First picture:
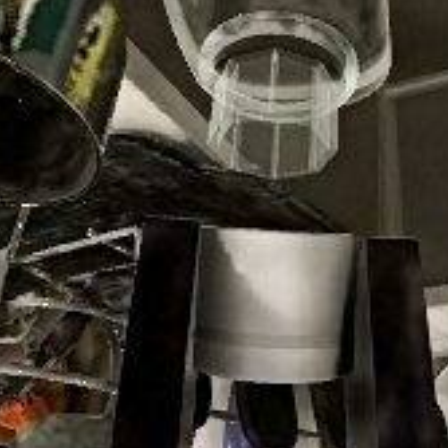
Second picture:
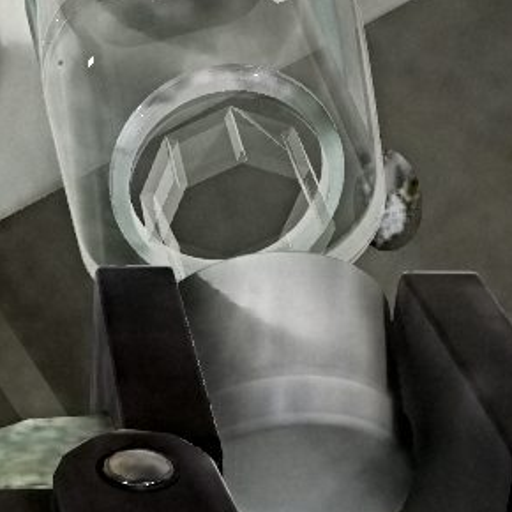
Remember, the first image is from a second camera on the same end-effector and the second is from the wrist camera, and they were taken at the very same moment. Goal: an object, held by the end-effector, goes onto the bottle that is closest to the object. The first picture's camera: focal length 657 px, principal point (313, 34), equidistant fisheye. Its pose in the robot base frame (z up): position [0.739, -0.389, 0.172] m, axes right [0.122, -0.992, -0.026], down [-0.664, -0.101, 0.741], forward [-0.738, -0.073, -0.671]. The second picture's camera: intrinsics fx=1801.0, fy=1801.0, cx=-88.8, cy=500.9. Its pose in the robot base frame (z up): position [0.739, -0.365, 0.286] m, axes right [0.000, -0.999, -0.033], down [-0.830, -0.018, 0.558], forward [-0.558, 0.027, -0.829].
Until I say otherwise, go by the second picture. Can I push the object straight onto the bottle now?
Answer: Not yet. Tilt the object's back end 6° to the right and 23° nearer to the camera, pivoting on its leading end. Move the object 4.8 mm nearer to the camera. Then push it straight on.
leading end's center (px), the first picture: (275, 231)
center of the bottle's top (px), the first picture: (272, 148)
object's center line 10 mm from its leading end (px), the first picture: (271, 303)
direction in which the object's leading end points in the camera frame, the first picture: [0.05, -0.95, 0.31]
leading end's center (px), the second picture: (264, 327)
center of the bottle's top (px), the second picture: (241, 235)
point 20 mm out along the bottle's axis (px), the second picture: (267, 332)
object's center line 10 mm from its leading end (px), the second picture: (275, 413)
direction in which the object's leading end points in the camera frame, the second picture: [0.00, -0.85, 0.53]
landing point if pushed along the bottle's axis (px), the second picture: (251, 277)
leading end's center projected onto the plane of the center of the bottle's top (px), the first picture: (279, 165)
